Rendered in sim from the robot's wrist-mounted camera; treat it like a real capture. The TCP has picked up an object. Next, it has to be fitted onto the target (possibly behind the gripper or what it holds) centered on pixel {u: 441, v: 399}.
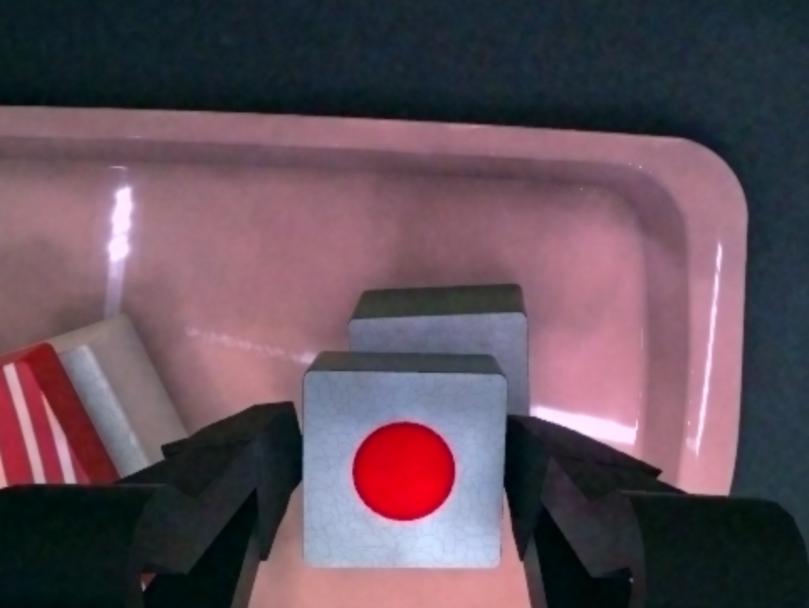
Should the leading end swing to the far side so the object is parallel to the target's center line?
No

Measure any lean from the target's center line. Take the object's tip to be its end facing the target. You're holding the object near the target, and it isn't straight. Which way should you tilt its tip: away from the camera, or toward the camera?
toward

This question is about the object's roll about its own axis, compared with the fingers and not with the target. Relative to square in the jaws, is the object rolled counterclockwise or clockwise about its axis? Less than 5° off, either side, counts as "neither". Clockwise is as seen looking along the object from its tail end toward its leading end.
neither

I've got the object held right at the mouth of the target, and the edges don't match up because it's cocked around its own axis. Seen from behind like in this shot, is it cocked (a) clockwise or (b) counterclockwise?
a

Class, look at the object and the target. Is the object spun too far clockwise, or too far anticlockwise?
clockwise

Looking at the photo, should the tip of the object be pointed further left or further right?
It should be pointed further right.

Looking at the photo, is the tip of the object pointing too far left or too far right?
It's pointing too far left.

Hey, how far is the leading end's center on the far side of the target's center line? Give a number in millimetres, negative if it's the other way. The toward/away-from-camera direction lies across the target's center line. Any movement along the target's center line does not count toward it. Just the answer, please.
+8.0

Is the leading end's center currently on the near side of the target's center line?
No
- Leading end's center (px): (405, 440)
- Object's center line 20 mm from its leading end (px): (404, 470)
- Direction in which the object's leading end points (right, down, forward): [-0.05, -0.15, 0.99]
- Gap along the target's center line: 5.1 mm
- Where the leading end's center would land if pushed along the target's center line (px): (407, 429)
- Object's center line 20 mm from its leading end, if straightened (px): (395, 490)
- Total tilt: 12°
